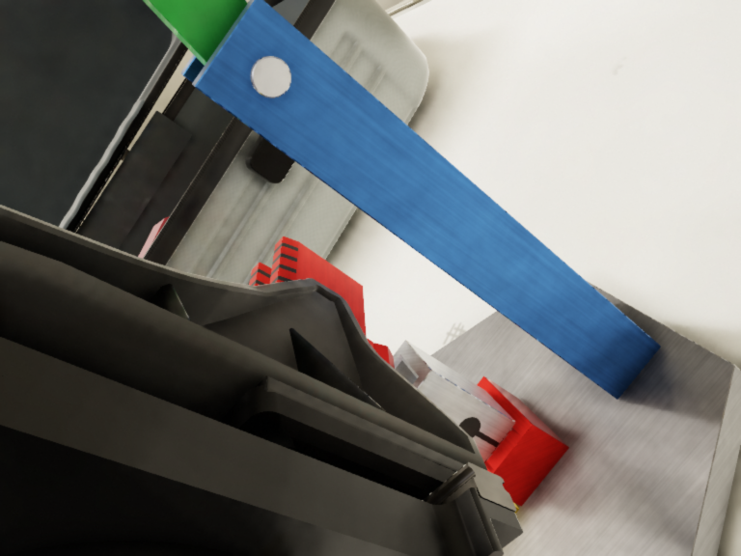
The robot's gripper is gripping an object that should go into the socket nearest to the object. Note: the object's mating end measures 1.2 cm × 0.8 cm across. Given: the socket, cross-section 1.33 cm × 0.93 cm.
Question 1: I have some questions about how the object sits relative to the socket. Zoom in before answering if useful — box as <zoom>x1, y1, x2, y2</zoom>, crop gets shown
<zoom>350, 340, 450, 440</zoom>
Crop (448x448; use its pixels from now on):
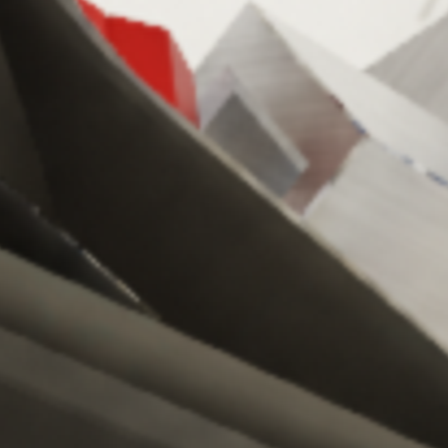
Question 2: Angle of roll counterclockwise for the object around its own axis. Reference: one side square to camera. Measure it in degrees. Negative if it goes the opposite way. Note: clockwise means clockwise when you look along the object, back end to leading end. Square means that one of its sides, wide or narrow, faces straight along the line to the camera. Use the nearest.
-33
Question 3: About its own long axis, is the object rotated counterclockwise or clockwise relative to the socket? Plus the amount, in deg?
20° clockwise
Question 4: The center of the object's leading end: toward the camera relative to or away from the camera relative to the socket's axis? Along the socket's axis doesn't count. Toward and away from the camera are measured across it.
Toward
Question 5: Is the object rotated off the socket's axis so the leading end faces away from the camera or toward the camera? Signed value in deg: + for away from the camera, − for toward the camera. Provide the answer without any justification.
-5
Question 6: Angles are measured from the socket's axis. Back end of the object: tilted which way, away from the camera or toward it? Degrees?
Away from the camera, 5°
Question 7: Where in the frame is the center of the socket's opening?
[219, 173]
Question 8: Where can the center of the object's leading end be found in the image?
[182, 143]
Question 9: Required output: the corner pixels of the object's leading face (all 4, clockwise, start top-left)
[151, 108], [200, 66], [214, 179], [163, 222]
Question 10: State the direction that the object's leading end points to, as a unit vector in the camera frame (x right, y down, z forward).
[0.75, 0.52, 0.41]
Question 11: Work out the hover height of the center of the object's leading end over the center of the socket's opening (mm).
6.4
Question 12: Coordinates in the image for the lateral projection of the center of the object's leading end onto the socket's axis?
[157, 137]
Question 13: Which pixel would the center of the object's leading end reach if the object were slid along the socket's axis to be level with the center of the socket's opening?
[244, 179]
